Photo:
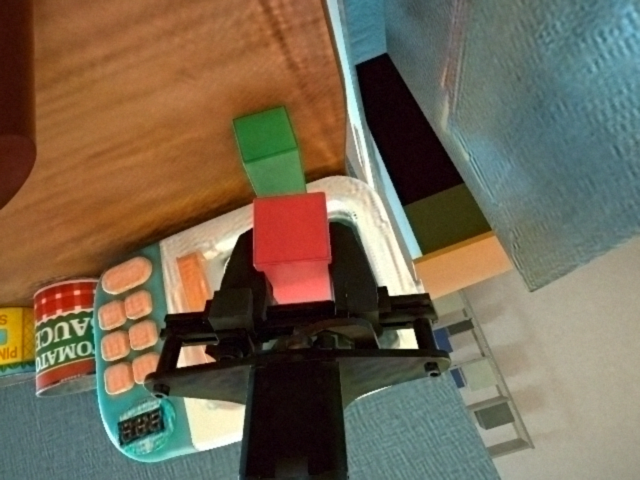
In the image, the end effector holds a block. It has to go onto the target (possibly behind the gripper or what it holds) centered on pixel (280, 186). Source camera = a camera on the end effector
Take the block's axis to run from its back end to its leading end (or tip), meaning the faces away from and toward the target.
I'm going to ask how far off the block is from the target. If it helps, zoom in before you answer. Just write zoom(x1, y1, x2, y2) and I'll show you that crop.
zoom(50, 50, 420, 420)
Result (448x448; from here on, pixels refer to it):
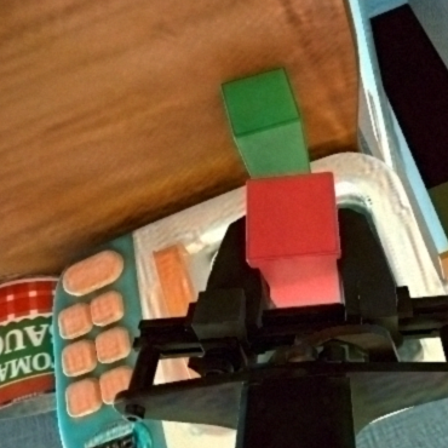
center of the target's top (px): x=279, y=164
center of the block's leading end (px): x=299, y=212
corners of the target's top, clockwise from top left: x=232, y=137, x=302, y=118, x=314, y=185, x=260, y=200
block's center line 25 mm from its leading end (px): x=302, y=272
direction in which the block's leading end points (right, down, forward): [-0.07, -0.91, 0.40]
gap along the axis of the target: 38.5 mm
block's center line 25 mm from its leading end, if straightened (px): x=316, y=270
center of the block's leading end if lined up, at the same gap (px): x=300, y=237
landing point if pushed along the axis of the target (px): x=275, y=133
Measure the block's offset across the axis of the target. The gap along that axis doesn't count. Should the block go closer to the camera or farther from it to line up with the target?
Farther
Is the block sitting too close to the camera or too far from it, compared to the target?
Too close
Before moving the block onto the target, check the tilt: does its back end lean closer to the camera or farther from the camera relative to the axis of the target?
closer
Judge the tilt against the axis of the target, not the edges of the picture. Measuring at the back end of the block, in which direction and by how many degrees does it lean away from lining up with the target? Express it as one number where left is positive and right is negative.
+12°
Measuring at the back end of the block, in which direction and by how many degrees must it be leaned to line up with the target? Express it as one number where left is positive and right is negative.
-12°
